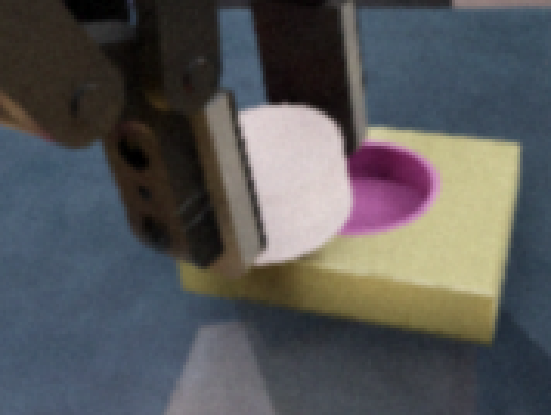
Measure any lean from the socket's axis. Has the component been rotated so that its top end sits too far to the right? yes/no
no

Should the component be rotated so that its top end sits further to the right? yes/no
yes

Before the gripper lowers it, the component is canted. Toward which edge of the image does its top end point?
Left

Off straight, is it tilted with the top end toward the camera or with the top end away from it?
Top toward

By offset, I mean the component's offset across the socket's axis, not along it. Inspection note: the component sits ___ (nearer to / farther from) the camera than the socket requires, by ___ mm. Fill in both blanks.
Nearer to, 12 mm

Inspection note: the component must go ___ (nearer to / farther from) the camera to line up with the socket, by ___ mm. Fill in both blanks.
Farther from, 12 mm

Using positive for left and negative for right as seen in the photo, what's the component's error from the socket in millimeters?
+18 mm

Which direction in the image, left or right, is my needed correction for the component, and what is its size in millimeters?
Right, 18 mm

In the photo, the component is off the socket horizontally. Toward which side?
The left side
